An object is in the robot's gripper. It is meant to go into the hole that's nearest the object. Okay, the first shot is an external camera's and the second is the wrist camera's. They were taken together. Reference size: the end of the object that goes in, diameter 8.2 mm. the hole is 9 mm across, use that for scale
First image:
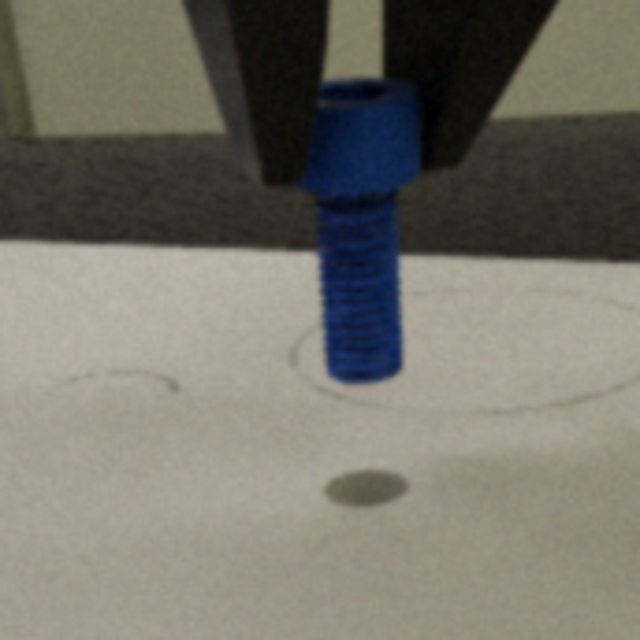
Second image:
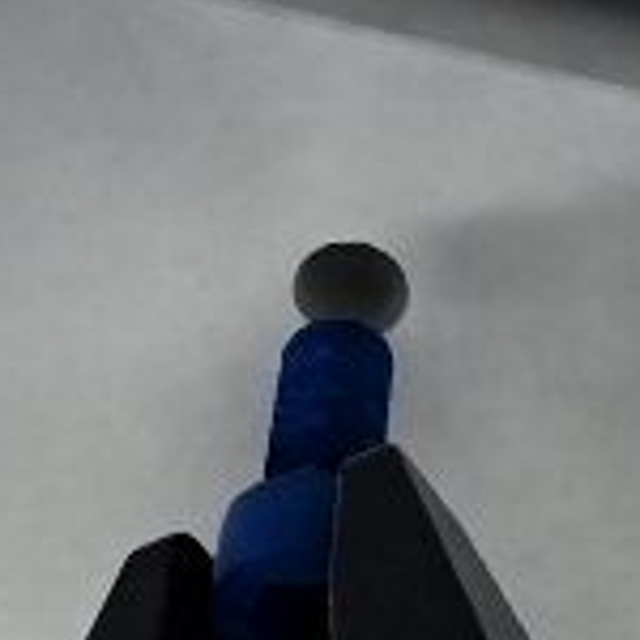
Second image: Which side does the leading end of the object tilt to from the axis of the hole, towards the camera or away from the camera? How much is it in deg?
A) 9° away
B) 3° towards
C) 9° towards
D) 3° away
B
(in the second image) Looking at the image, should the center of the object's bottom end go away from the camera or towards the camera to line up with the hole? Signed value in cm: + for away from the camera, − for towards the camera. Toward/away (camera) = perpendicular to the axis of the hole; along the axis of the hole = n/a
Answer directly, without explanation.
+0.25
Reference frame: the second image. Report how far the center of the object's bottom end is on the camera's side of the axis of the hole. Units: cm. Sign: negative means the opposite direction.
+0.25
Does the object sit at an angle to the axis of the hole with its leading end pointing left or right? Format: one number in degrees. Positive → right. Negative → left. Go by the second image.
-2
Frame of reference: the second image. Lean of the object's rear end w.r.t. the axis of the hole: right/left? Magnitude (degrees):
Right, 2°
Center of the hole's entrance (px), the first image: [366, 486]
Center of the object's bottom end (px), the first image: [364, 367]
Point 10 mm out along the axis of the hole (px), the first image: [360, 401]
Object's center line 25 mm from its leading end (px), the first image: [351, 127]
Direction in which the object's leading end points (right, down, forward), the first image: [0.05, 0.85, 0.52]
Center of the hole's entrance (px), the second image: [350, 292]
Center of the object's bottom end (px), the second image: [338, 358]
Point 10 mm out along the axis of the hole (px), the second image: [338, 364]
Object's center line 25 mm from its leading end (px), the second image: [308, 588]
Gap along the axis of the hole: 1.28 cm
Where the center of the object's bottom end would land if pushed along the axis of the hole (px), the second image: [354, 265]
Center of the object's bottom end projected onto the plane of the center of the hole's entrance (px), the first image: [371, 477]
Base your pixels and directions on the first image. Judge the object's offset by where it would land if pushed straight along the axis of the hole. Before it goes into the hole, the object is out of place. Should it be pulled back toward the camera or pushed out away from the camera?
Pulled back
